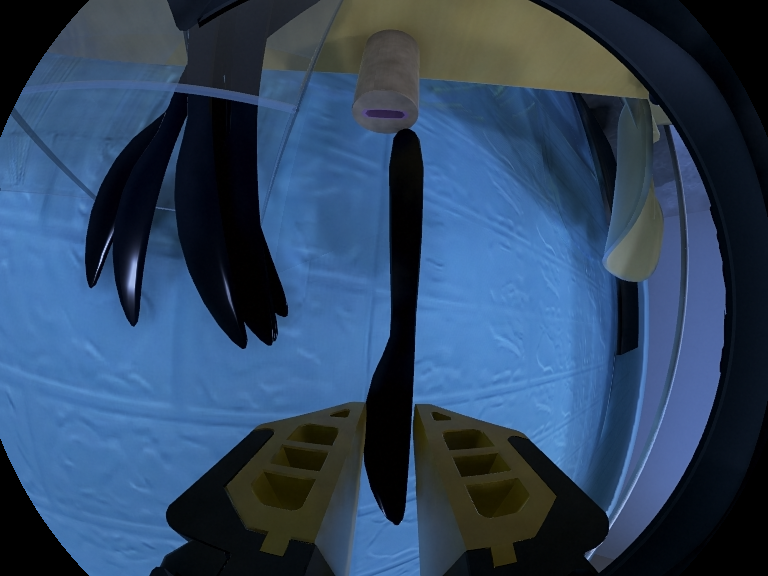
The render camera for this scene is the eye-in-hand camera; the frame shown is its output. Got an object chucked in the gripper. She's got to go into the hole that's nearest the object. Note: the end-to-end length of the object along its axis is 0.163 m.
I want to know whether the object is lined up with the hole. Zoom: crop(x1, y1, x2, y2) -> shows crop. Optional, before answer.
crop(300, 80, 480, 260)
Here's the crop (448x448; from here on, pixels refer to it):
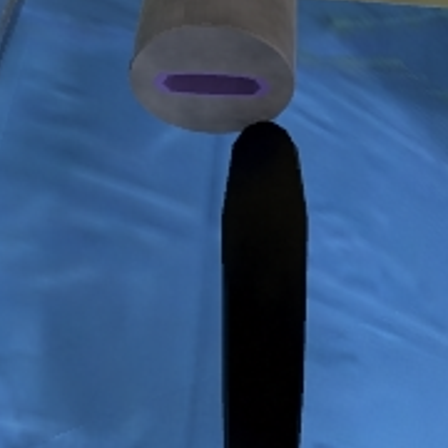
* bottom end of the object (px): (266, 125)
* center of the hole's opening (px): (211, 84)
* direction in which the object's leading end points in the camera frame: [0.06, -0.99, 0.16]
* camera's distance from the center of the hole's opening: 12.4 cm
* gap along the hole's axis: 1 mm
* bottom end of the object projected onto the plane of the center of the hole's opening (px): (266, 120)
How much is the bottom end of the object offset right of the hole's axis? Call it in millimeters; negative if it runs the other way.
10
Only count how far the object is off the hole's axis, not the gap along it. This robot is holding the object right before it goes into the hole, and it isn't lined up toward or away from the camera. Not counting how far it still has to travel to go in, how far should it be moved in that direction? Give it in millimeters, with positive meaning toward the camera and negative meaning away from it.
+9 mm
